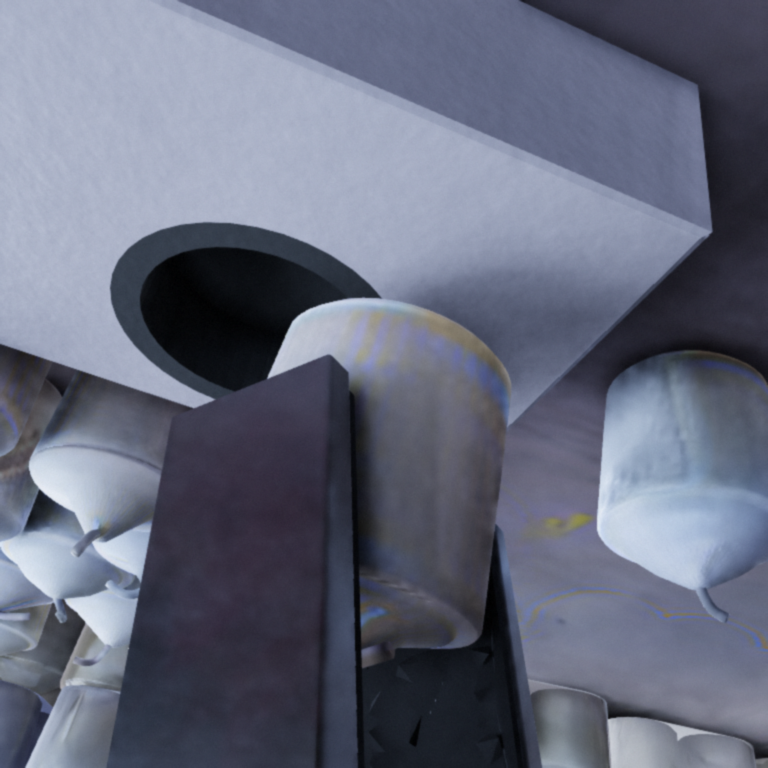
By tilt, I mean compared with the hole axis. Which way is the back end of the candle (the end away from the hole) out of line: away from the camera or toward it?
Away from the camera

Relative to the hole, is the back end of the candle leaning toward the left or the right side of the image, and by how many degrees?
Toward the left side, 4 degrees

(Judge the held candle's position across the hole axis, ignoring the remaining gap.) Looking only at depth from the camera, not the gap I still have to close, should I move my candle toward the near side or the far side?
Toward the far side.

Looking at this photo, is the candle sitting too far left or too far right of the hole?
It's sitting too far right.

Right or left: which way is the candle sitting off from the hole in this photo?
right
